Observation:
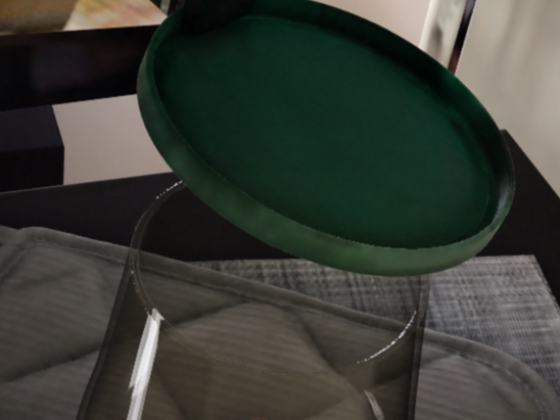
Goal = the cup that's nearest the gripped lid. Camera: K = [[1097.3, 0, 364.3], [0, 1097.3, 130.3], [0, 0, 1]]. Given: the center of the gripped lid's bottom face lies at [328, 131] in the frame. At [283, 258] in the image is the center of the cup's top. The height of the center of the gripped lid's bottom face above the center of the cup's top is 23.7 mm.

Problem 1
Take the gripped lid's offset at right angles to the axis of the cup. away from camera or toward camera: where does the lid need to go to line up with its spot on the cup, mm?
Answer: toward camera, 20 mm
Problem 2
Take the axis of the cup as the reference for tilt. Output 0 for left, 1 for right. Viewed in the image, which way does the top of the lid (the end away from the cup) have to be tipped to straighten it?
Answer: 0
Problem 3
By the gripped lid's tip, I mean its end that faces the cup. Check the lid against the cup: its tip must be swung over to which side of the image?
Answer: Right
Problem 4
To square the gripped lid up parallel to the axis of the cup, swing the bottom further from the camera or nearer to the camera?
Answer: further
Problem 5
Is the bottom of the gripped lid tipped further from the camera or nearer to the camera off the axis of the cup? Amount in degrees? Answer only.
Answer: nearer, 2.5°
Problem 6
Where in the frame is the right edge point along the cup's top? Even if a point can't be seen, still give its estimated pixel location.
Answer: [431, 288]
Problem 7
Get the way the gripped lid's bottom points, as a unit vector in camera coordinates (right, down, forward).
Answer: [-0.40, 0.74, 0.54]
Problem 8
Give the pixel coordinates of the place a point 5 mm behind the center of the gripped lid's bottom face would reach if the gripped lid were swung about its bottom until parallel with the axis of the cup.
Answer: [332, 114]
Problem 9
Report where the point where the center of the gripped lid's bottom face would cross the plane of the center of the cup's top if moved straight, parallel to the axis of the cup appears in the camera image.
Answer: [312, 206]
